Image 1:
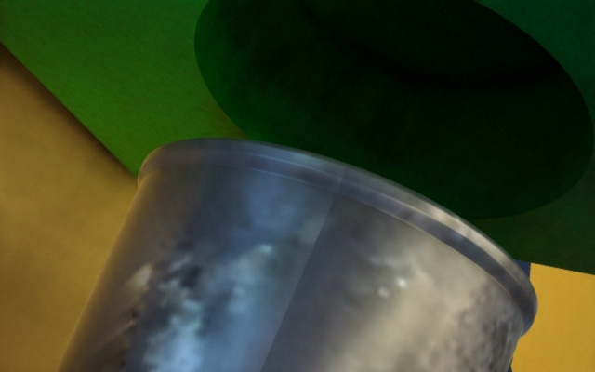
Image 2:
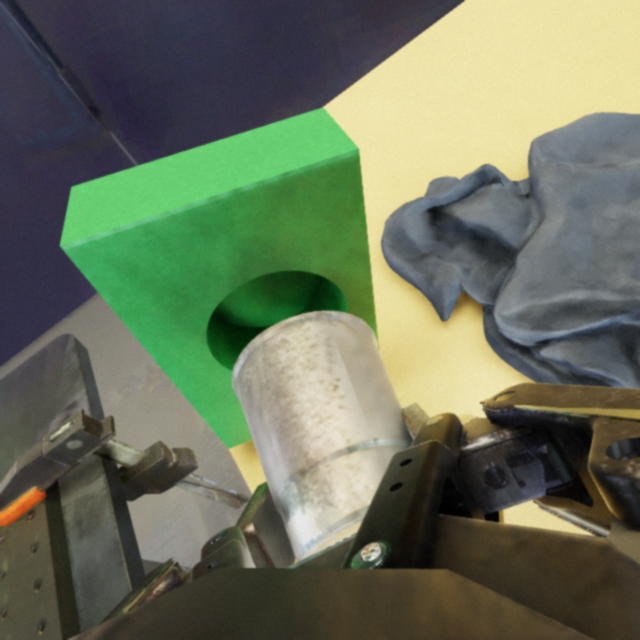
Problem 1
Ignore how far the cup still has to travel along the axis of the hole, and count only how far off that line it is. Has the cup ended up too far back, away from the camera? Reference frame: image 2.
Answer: Yes
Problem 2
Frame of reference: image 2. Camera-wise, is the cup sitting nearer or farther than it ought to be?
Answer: farther
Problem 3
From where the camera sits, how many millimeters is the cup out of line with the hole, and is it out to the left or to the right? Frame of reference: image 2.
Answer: 6 mm, to the right
